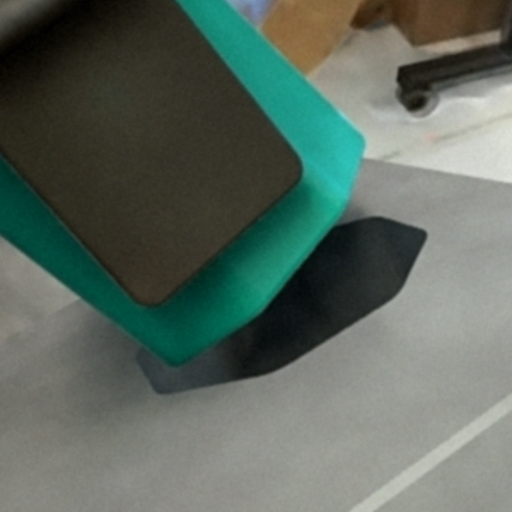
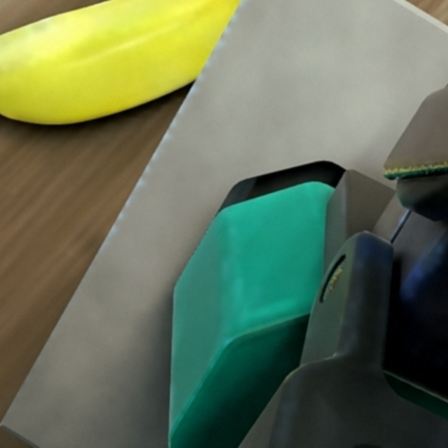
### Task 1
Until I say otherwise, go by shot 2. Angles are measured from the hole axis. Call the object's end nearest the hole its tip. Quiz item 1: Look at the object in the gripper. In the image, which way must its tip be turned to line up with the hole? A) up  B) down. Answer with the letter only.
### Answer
B

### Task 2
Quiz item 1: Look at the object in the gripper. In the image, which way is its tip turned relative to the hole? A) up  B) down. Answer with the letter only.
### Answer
A

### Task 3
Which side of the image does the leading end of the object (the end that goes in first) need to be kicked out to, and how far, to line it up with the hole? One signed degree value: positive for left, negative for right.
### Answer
-16°

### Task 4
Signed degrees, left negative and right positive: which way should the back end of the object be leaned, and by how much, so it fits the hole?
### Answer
-16°
